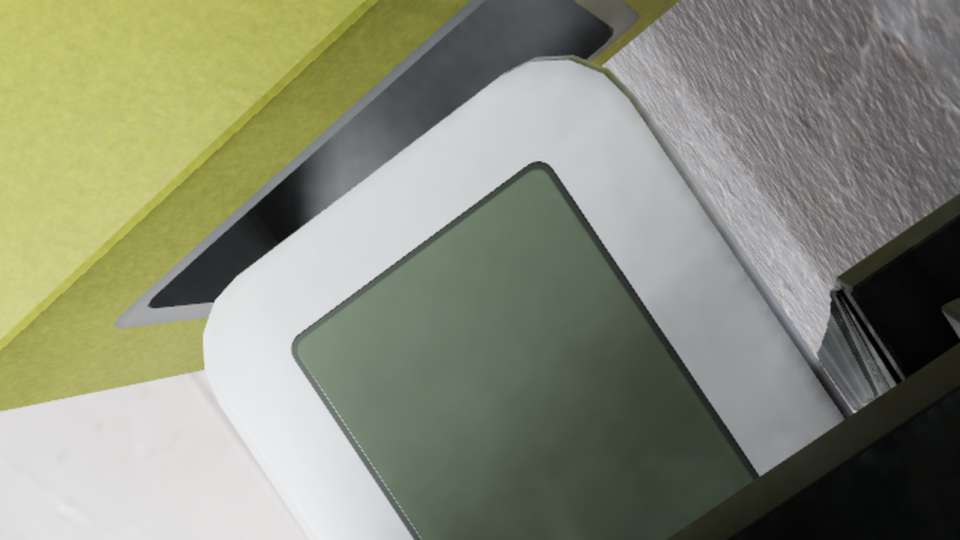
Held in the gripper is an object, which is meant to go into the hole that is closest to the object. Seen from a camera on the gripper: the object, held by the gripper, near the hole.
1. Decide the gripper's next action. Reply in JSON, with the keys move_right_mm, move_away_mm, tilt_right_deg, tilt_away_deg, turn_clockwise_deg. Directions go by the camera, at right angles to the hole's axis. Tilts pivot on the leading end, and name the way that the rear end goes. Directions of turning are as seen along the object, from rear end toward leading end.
{"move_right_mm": 0.1, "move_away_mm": -0.8, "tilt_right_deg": 2, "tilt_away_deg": 2, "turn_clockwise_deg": -7}
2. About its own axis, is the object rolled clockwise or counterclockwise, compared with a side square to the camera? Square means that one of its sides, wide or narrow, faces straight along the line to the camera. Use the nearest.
counterclockwise
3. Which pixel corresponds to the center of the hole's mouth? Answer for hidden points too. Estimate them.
x=396, y=160
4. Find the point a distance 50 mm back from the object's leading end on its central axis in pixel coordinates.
x=595, y=456
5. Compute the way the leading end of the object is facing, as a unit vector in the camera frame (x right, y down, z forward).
[-0.56, -0.83, 0.01]
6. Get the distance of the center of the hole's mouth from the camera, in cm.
17.6 cm
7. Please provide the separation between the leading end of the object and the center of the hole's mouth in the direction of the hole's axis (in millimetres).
6.5 mm
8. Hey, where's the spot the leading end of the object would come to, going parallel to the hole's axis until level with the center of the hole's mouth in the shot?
x=396, y=162
